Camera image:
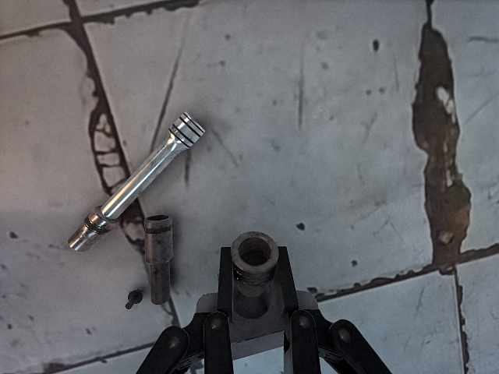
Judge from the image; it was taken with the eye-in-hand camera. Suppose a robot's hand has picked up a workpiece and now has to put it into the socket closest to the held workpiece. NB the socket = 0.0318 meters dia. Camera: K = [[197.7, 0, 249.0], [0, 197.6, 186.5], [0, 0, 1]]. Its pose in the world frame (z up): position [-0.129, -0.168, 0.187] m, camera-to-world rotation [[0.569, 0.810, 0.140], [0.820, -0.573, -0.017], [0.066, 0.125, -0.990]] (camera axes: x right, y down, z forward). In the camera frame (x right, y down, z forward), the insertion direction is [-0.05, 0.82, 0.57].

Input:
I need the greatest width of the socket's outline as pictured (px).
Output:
43
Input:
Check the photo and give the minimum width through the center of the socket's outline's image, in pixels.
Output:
41
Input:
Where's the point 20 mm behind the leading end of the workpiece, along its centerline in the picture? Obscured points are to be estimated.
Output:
(252, 268)
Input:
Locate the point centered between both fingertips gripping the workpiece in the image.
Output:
(253, 255)
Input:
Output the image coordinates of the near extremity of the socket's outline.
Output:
(248, 318)
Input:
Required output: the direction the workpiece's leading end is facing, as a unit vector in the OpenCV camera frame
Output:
[-0.04, 0.79, 0.62]
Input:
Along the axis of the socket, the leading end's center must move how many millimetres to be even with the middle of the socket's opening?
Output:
6.0 mm
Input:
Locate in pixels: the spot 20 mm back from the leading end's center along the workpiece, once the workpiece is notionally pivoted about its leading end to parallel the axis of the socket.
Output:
(253, 266)
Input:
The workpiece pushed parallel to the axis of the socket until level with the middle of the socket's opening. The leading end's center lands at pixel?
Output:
(251, 286)
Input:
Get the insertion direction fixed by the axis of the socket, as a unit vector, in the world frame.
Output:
[0.71, -0.52, -0.47]
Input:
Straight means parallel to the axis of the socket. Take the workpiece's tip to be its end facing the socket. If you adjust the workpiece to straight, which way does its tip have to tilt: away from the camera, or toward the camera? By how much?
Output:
Toward the camera, 3 degrees
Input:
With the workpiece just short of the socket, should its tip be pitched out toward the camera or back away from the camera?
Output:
Out toward the camera
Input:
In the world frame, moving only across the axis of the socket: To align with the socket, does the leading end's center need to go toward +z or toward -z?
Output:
+z
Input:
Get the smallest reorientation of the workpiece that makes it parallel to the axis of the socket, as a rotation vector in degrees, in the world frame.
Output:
[-2, -2, -1]
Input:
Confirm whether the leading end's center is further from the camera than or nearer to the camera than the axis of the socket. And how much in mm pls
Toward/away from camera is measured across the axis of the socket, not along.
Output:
7.2 mm further
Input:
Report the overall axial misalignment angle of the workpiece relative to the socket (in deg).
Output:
3
